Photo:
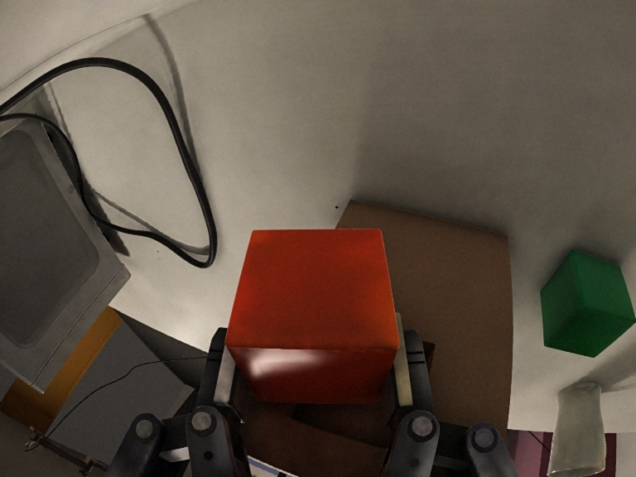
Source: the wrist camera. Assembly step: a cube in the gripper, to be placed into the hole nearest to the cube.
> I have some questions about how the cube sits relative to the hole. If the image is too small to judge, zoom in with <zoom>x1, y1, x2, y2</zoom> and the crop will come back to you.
<zoom>200, 87, 590, 477</zoom>
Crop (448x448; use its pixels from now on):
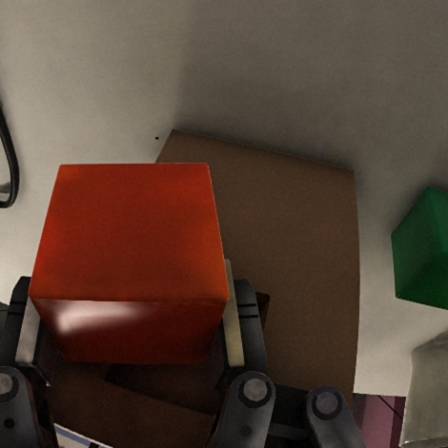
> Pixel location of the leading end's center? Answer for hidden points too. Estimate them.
(135, 303)
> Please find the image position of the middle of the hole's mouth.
(190, 337)
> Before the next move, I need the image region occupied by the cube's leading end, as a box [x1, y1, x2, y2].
[64, 250, 205, 363]
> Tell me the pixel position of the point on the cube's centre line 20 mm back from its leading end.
(134, 275)
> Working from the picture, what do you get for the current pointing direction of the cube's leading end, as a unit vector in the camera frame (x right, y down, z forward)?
[0.03, 0.74, 0.67]
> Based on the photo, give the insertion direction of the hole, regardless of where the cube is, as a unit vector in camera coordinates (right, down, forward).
[0.04, 0.72, 0.69]
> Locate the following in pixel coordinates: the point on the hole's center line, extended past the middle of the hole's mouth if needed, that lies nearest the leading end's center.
(191, 333)
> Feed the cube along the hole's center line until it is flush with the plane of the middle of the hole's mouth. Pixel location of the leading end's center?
(136, 307)
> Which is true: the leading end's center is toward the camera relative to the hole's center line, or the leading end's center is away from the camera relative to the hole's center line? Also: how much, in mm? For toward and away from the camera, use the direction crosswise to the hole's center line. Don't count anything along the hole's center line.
11.3 mm away
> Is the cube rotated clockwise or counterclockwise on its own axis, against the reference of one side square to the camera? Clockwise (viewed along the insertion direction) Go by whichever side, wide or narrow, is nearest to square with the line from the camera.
clockwise
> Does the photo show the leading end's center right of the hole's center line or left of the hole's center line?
left
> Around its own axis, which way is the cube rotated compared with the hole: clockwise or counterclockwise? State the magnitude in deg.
20° counterclockwise
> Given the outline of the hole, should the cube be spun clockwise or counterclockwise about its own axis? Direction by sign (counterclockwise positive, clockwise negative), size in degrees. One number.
-20
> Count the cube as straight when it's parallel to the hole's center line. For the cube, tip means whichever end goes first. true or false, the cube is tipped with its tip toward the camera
true
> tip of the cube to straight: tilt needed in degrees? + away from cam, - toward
+2°
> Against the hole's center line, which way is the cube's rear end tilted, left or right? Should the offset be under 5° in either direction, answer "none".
none
